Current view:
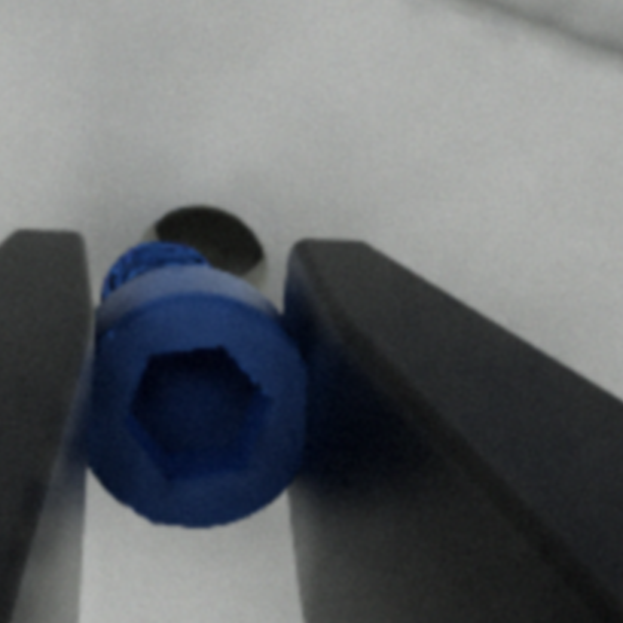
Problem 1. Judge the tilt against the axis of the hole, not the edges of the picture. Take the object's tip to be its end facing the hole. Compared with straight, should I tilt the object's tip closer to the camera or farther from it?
Closer to the camera.
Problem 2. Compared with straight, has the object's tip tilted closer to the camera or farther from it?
Farther from the camera.
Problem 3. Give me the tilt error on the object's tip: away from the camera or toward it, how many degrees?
Away from the camera, 6°
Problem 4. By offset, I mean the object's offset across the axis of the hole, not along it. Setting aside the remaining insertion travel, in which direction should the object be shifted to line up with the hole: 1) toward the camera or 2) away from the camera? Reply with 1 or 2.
1
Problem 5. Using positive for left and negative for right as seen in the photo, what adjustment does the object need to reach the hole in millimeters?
-1.9 mm
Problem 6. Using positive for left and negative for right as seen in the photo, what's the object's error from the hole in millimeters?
+1.9 mm
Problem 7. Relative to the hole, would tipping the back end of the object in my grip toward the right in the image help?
No
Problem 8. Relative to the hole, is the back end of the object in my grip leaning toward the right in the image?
Yes
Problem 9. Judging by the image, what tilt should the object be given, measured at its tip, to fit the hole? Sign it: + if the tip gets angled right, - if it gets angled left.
8°
